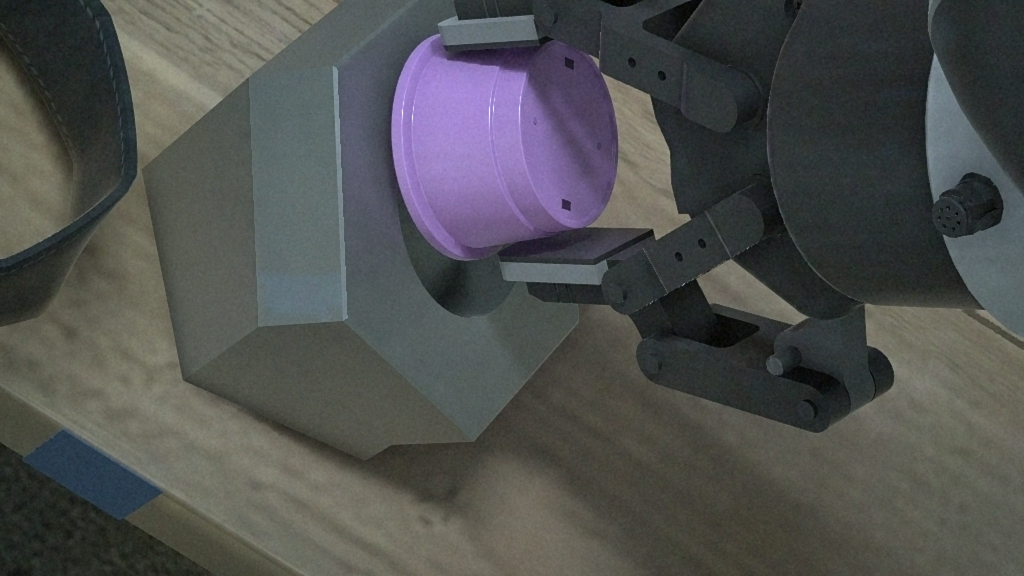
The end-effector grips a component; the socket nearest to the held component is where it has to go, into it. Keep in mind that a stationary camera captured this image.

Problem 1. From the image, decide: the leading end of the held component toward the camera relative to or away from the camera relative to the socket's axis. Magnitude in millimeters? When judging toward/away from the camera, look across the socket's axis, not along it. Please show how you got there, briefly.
Leading end at (456, 147), socket at (465, 201)
Gap along the axis ≈ 4.4 mm
Pushed straight in, it lands at (442, 148)
Its miss has a component of 17.5 px toward the camera
Scale that way ≈ 2.2 px/mm
Offset = 17.5 / 2.2 = 8.0 mm
=> Toward, 8.0 mm
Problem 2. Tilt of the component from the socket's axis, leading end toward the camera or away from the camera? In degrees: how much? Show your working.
If it were straight, the component would be seen about 56° from end-on
It's seen about 57° from end-on
Its rear end leans 57 - 56 = 1° away from the camera, so its leading end points toward the camera
=> Toward, 1°
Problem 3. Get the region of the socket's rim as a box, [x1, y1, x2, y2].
[397, 85, 528, 318]
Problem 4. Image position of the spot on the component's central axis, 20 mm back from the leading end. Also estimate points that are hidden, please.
(522, 139)
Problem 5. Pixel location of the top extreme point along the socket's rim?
(453, 85)
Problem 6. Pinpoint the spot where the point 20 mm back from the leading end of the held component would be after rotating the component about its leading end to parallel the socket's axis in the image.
(522, 139)
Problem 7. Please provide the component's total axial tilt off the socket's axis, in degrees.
1°
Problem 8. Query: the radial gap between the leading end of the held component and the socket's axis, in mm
16.3 mm
